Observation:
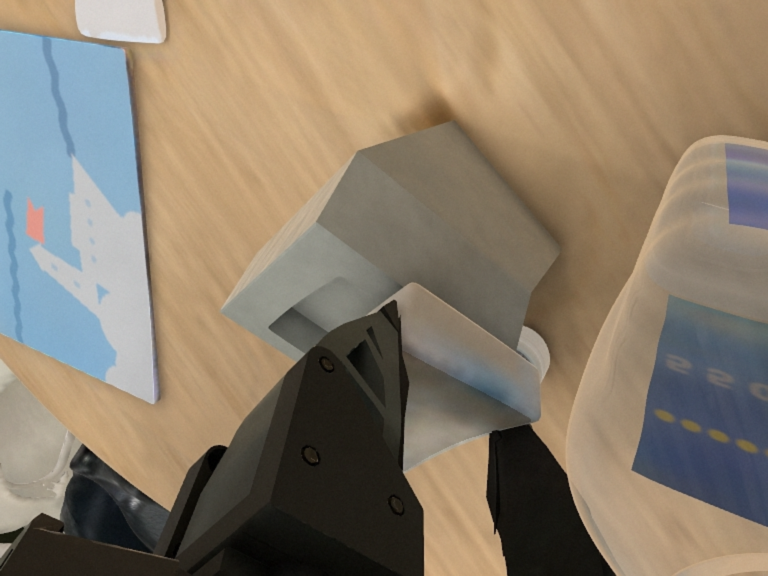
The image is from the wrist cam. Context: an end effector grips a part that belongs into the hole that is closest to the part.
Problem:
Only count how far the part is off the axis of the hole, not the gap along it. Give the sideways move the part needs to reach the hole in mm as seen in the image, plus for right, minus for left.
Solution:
-22.8 mm
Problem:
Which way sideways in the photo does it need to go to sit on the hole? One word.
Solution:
left
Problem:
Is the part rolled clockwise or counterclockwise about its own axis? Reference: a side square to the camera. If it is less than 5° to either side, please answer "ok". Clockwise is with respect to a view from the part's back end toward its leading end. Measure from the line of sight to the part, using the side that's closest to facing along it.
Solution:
Clockwise
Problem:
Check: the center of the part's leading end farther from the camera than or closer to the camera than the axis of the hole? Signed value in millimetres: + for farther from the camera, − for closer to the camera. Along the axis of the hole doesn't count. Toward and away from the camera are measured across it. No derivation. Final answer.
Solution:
-28.9
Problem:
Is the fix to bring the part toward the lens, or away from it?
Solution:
Away from the lens, 28.9 mm.
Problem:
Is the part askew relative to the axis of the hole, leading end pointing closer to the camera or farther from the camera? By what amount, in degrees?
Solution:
Farther, 11°
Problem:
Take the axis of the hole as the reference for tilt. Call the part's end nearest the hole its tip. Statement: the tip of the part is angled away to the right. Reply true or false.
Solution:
false
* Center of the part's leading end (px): (413, 366)
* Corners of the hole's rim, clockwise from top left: (264, 326), (340, 271), (459, 358), (364, 392)
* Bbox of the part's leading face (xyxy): [301, 274, 541, 434]
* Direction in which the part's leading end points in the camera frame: [0.21, -0.67, 0.71]
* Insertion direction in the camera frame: [0.34, -0.76, 0.56]
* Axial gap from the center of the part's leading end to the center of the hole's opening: 15.4 mm
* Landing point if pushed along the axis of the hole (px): (427, 328)
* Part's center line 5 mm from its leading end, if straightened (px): (408, 379)
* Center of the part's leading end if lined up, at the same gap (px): (338, 374)
